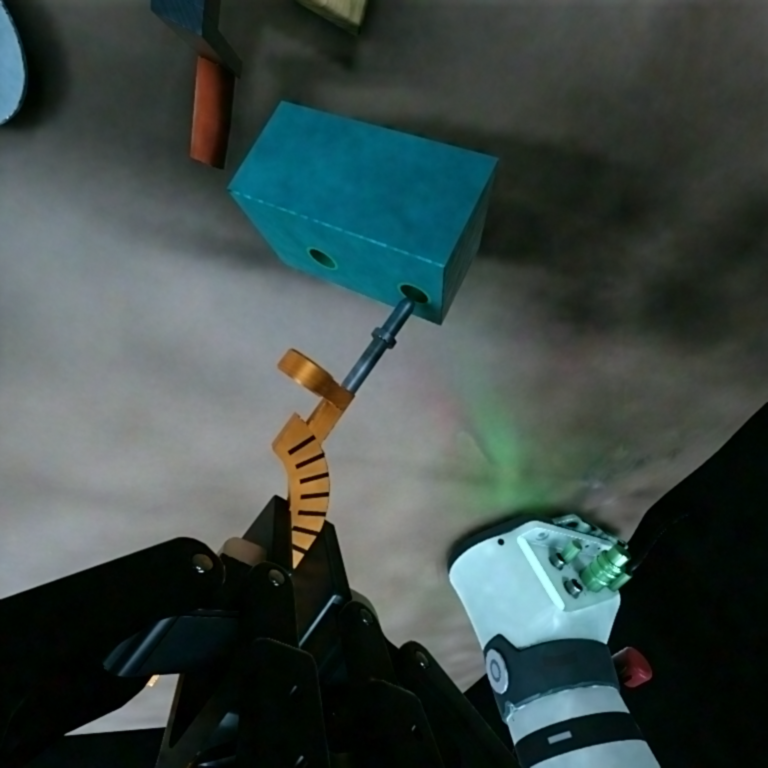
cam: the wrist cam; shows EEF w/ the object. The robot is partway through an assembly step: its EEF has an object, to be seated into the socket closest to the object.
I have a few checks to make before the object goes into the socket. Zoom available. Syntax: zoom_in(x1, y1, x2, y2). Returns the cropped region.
zoom_in(330, 250, 450, 370)
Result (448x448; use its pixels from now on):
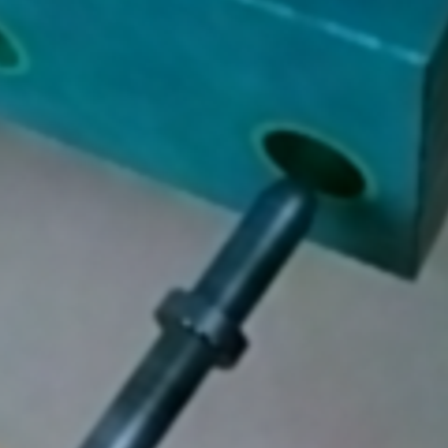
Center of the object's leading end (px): (300, 189)
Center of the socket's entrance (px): (313, 164)
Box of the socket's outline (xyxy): [262, 130, 365, 197]
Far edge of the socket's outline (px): (303, 184)
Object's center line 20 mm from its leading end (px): (202, 328)
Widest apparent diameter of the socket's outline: 114 px
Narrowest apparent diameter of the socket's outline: 47 px
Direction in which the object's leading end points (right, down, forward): [0.56, -0.81, 0.14]
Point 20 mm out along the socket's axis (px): (237, 315)
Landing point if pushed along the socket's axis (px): (313, 164)
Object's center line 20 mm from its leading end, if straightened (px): (223, 341)
